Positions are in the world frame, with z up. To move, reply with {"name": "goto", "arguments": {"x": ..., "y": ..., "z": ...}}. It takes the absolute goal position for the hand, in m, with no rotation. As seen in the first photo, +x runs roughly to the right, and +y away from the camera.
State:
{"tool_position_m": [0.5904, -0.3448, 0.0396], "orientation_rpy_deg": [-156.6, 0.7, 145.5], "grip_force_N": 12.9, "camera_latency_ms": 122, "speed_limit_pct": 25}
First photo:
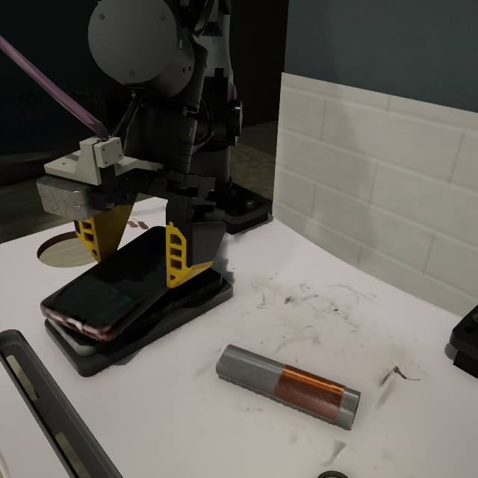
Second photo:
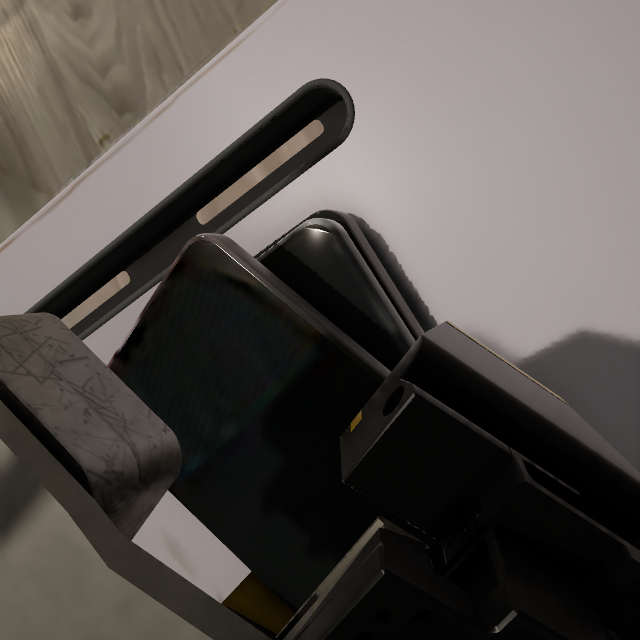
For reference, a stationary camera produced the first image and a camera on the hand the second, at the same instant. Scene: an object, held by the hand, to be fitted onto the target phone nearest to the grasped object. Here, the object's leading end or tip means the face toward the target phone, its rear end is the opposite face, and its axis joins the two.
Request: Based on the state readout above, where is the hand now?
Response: [0.5904, -0.3448, 0.0396]
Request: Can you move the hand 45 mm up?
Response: {"name": "goto", "arguments": {"x": 0.5904, "y": -0.3448, "z": 0.0846}}
